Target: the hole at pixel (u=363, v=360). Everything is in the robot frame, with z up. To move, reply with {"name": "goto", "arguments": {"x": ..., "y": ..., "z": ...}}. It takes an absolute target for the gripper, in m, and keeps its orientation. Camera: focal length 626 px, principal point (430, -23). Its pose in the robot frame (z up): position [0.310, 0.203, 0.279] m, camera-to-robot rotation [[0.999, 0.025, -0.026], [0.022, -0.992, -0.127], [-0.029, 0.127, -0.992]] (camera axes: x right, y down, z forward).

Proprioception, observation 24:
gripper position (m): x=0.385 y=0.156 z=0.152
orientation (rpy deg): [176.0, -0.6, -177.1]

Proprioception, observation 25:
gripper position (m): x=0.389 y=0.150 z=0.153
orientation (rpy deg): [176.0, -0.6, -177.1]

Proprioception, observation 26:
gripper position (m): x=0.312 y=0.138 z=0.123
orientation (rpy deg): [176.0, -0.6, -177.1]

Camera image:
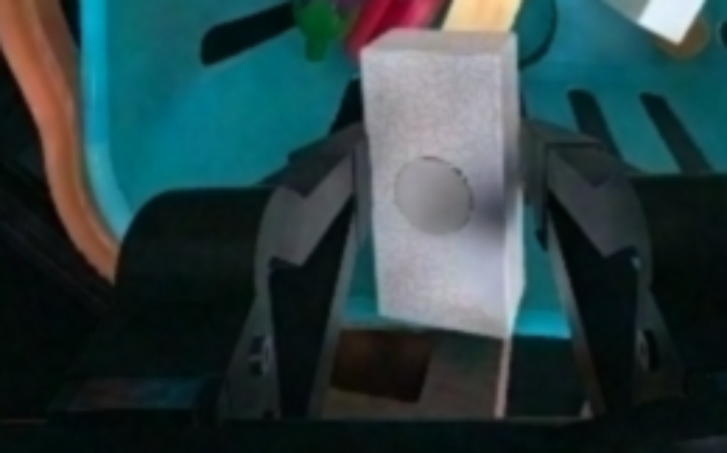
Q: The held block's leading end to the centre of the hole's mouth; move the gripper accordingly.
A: {"name": "goto", "arguments": {"x": 0.289, "y": 0.121, "z": 0.123}}
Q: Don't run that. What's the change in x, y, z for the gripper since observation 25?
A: x=-0.077 y=-0.012 z=-0.030
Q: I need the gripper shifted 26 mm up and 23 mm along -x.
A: {"name": "goto", "arguments": {"x": 0.289, "y": 0.138, "z": 0.149}}
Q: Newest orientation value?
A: [176.0, -0.6, -177.1]
